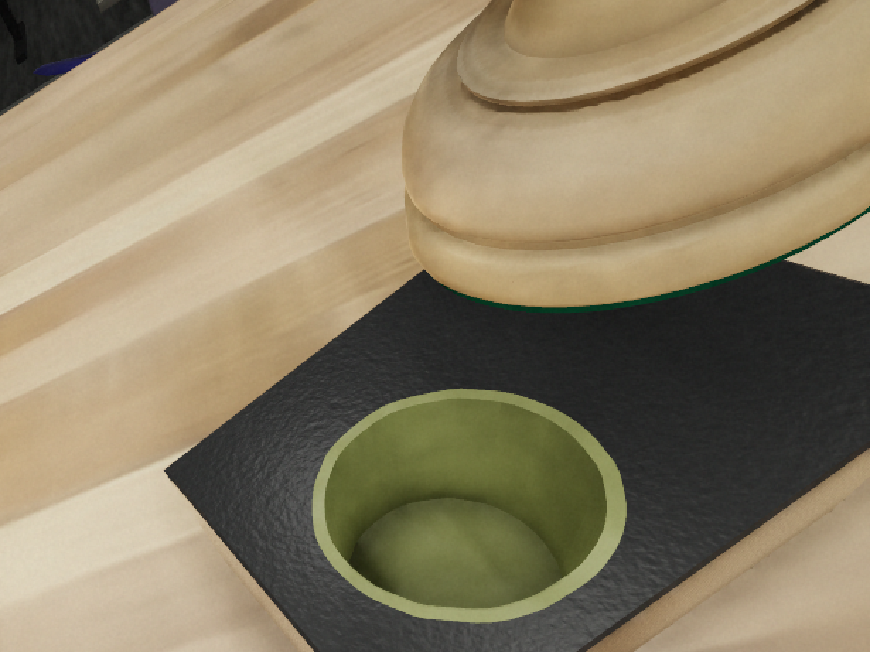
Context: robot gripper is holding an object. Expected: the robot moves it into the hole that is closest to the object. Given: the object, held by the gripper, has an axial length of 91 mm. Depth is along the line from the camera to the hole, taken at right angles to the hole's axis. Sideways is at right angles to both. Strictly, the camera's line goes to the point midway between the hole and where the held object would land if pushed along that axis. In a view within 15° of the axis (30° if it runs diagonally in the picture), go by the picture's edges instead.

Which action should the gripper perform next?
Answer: Tilt the object's tail end 8° right, pivoting on its bottom. Move the object 9.7 mm left and 7.9 mm towards the camera. Then push it straight in.
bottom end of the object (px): (624, 166)
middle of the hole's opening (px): (450, 493)
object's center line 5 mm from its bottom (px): (632, 99)
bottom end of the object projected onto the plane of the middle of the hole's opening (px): (546, 449)
